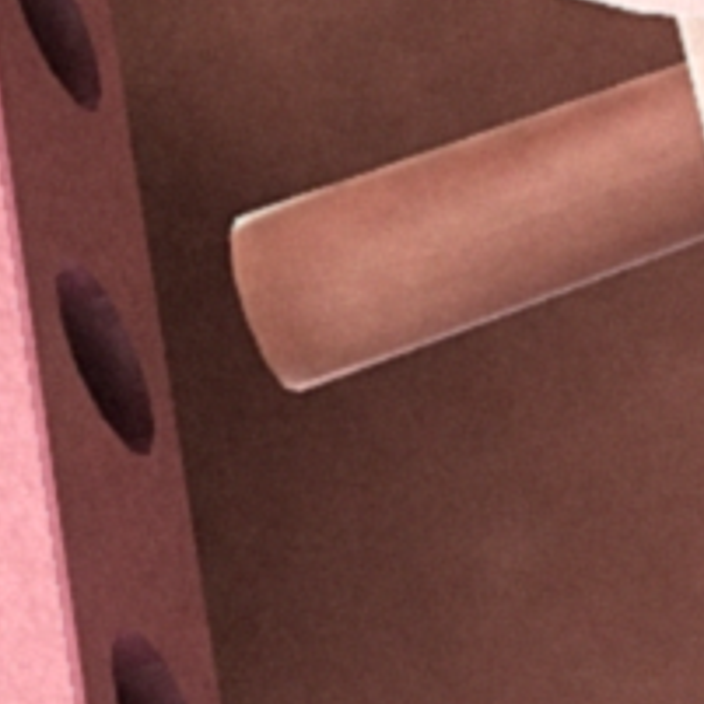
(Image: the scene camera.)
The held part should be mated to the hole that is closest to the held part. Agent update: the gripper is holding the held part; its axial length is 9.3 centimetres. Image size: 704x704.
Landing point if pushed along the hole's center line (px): [112, 366]
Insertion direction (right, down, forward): [-0.89, 0.34, 0.29]
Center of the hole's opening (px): [105, 356]
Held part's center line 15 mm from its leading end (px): [484, 232]
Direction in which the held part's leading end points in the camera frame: [-0.90, 0.29, 0.32]

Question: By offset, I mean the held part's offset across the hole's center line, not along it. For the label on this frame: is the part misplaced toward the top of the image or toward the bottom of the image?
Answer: Bottom
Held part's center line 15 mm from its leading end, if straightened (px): [481, 220]
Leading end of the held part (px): [268, 304]
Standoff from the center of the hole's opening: 11.3 mm

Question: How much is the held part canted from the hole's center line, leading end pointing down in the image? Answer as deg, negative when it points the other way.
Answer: -3

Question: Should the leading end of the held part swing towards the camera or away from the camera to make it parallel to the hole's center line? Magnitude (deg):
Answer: 2° towards

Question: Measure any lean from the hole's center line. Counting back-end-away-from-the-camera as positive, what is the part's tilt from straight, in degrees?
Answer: -2 degrees
